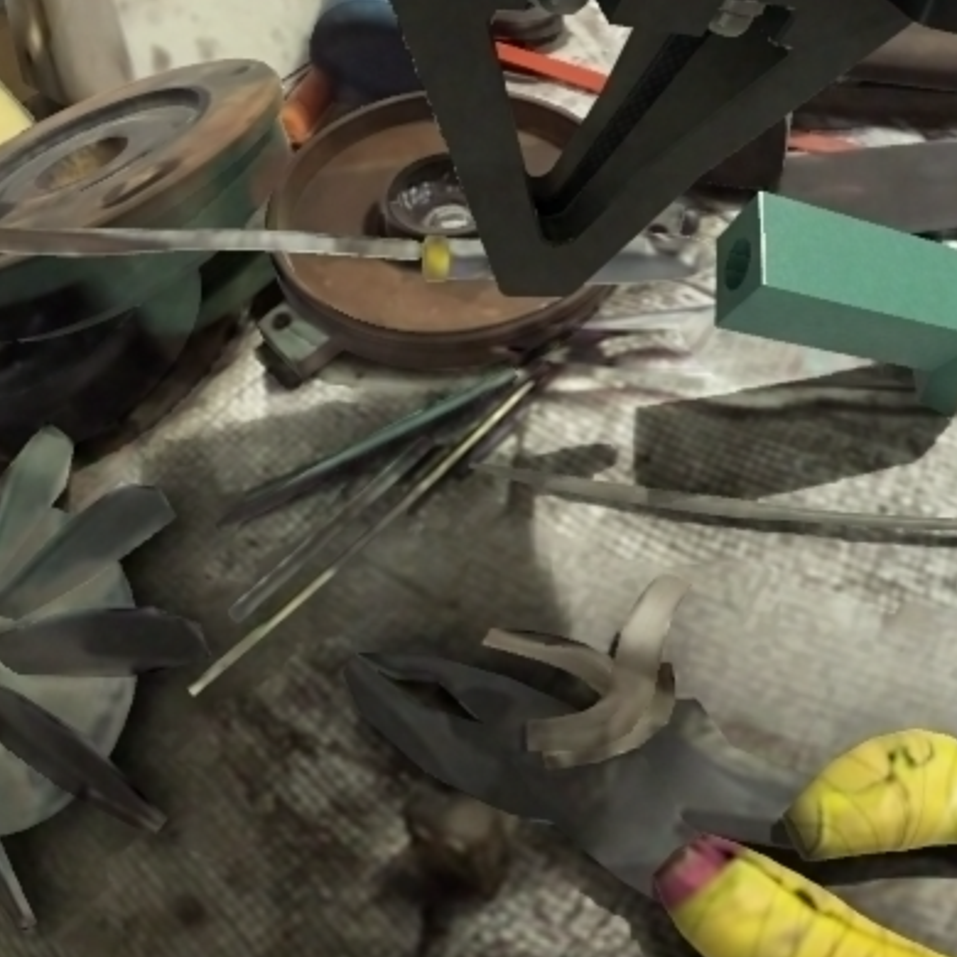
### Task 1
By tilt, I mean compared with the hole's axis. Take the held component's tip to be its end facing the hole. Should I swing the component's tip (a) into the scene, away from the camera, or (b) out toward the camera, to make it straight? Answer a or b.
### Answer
b
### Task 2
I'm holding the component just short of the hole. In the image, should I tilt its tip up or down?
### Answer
Down
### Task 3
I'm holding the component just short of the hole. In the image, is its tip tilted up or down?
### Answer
Up
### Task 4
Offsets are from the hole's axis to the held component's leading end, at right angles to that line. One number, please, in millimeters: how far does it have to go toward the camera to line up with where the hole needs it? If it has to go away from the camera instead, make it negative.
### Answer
+3.7 mm
